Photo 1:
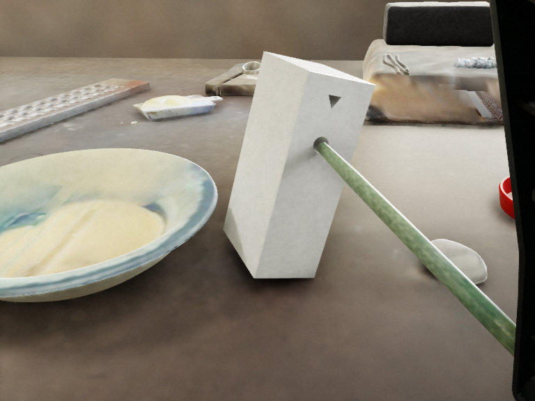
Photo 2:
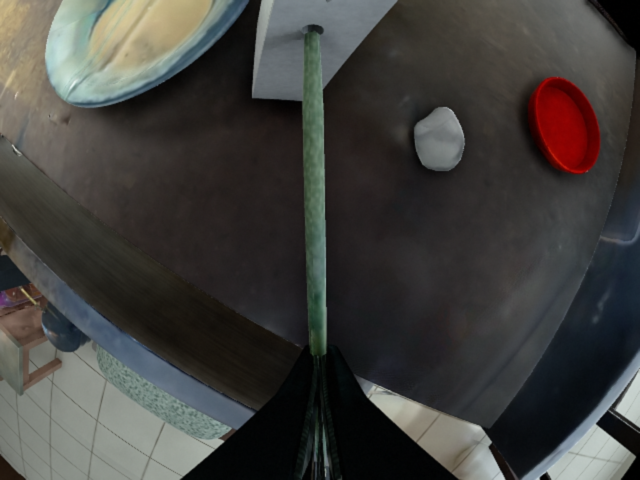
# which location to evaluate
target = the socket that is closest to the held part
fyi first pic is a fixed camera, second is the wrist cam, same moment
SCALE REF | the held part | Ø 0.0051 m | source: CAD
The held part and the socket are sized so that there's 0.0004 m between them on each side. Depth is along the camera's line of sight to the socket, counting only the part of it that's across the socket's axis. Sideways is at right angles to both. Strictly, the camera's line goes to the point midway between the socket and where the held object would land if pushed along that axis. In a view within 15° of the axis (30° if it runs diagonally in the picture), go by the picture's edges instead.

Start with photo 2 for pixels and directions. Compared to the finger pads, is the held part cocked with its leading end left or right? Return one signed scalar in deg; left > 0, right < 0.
0
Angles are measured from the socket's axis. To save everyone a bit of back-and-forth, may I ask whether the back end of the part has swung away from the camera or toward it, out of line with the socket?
Away
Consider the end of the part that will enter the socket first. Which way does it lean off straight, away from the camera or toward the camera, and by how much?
Toward the camera, 9°
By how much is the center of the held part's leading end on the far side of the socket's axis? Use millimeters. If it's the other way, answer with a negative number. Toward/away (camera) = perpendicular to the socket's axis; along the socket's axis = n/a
0
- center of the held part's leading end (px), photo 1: (320, 146)
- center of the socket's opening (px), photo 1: (320, 144)
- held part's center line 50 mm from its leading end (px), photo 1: (409, 235)
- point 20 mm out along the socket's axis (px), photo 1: (351, 165)
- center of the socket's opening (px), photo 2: (312, 30)
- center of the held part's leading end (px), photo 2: (311, 31)
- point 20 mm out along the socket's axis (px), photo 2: (312, 98)
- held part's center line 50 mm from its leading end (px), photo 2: (315, 220)
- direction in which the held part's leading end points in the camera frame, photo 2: [-0.02, -0.97, -0.25]
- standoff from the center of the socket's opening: 0 mm
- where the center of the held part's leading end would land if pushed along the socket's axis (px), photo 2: (311, 31)
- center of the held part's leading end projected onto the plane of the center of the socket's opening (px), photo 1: (320, 145)
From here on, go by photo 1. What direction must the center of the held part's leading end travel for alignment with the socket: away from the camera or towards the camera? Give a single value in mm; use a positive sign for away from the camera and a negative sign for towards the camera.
0
